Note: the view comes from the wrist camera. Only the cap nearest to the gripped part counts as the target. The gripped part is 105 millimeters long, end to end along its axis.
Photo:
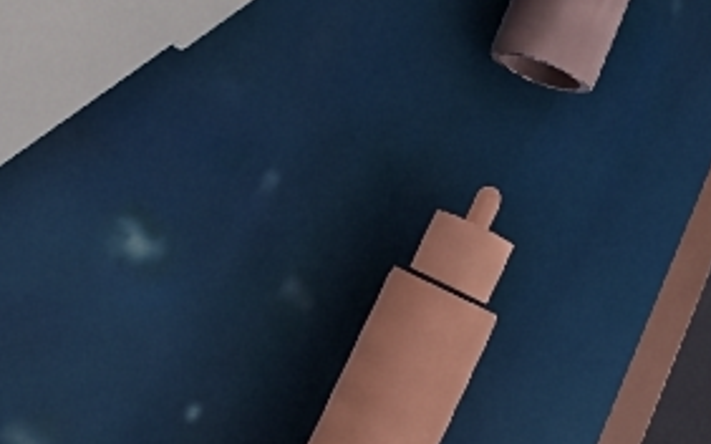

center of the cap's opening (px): (539, 72)
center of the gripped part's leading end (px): (493, 187)
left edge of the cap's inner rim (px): (499, 57)
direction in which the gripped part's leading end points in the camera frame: [0.44, -0.89, 0.09]
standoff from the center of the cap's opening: 14.5 mm
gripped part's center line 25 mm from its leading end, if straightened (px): (404, 404)
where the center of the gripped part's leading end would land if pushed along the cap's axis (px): (544, 64)
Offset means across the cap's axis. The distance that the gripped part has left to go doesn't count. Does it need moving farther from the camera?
Yes.
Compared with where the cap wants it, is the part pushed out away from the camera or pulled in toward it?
Pulled in
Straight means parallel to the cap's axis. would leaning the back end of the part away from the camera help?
yes
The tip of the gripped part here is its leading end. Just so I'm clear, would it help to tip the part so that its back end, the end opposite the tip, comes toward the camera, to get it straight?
No
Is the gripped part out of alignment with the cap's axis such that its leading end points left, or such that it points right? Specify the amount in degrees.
right, 3°
